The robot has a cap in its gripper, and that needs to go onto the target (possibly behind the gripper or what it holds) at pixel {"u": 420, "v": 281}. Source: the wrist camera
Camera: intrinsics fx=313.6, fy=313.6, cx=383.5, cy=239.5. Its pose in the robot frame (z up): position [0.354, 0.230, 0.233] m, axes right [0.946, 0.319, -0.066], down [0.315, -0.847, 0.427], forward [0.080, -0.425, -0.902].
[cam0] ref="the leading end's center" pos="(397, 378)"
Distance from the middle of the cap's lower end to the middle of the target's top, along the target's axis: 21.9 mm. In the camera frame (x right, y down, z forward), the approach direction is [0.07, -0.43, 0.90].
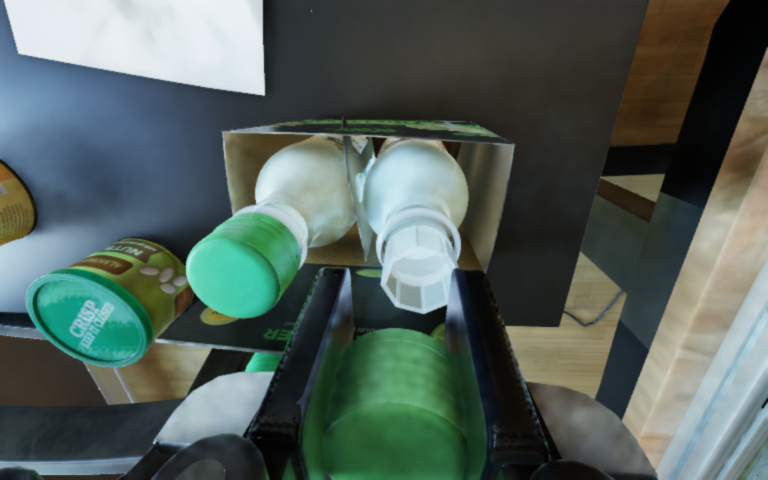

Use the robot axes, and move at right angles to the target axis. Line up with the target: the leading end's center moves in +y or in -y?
+y

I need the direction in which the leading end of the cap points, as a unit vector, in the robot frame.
[0.03, -0.05, -1.00]

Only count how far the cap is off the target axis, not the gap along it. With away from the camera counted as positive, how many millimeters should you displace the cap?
-10 mm

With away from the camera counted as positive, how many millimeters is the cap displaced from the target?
10 mm

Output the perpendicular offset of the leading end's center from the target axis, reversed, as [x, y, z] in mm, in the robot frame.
[1.7, 11.2, 0.0]

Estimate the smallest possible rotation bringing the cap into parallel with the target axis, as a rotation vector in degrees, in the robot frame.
[3, 1, 0]

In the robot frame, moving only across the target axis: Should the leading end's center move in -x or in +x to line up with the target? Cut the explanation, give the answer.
+x

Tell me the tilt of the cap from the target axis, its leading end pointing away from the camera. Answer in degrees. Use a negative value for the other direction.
3.3

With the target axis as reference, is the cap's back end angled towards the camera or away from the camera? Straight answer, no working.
towards

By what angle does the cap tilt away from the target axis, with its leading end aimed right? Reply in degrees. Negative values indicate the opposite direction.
0.3

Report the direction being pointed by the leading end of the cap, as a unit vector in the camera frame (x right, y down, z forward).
[0.07, -0.37, 0.92]

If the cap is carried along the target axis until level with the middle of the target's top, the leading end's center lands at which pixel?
(399, 312)

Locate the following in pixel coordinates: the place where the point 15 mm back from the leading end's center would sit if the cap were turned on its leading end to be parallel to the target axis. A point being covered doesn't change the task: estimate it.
(394, 452)
